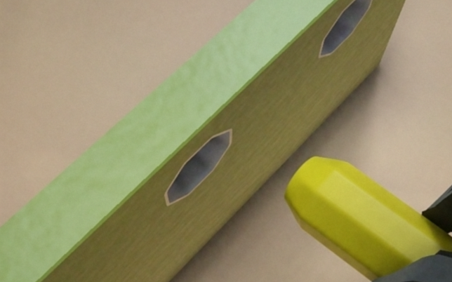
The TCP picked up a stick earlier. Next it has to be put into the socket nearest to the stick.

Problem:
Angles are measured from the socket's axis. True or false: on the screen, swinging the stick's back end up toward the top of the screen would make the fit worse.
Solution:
True
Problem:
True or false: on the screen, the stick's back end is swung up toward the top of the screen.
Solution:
True
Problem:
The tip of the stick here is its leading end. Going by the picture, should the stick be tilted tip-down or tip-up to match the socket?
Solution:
tip-up
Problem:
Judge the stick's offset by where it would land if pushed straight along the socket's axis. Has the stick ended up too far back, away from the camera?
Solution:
No
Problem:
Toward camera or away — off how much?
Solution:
11.6 mm toward the camera.
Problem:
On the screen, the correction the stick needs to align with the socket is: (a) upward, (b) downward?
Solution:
(b) downward
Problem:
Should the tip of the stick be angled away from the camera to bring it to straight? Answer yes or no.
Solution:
no
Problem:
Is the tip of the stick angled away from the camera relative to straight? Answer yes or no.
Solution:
yes
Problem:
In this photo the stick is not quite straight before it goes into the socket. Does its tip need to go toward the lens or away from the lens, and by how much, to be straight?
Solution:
Toward the lens, 9°
